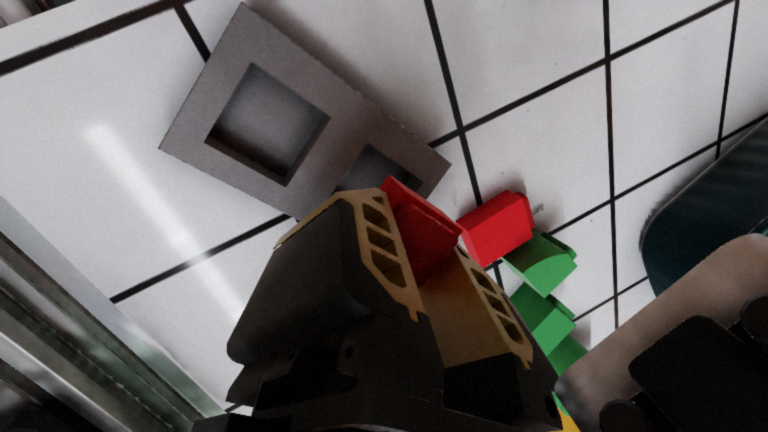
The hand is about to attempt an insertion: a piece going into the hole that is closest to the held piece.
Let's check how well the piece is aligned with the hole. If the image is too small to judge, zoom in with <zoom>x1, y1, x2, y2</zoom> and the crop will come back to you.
<zoom>270, 100, 480, 310</zoom>
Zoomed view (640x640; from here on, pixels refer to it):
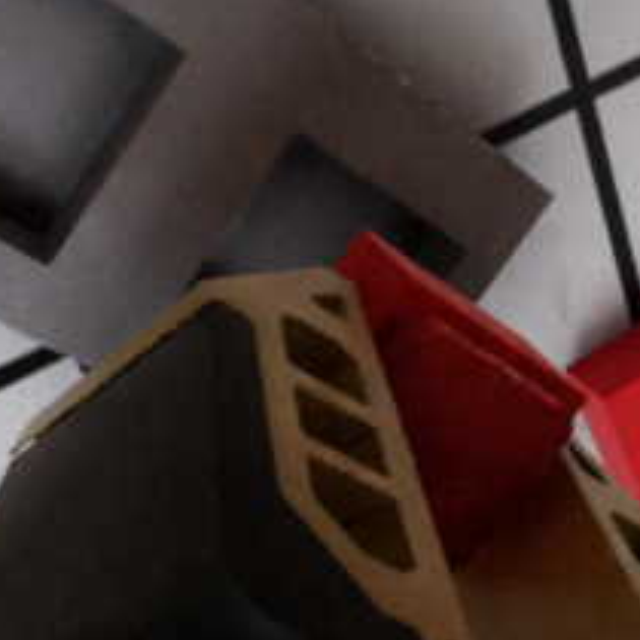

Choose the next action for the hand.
Move the piece 4 mm up in the image. Then push it straight in.

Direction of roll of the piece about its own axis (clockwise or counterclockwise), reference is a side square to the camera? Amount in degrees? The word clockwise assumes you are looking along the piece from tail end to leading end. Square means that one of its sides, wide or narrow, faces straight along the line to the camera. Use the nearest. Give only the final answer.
Counterclockwise, 19°

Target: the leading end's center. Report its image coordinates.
[379, 376]

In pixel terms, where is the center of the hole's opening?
[319, 287]

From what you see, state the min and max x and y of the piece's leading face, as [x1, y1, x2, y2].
[223, 226, 525, 506]

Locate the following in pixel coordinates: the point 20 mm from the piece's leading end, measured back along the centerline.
[431, 446]

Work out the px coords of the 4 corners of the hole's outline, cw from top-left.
[294, 127], [468, 249], [340, 426], [159, 327]

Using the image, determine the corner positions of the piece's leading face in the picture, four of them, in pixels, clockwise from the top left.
[362, 226], [525, 338], [393, 506], [223, 415]

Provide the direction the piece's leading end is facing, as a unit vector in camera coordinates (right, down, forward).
[-0.30, -0.41, 0.86]

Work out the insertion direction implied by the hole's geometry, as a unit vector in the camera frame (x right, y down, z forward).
[-0.31, -0.39, 0.87]

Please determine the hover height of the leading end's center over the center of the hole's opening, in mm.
27 mm

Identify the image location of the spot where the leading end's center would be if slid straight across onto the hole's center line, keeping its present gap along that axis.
[376, 353]

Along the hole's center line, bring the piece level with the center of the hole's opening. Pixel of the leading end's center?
[322, 307]

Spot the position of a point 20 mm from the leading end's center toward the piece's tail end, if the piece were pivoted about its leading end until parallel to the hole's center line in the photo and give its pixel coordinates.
[434, 442]
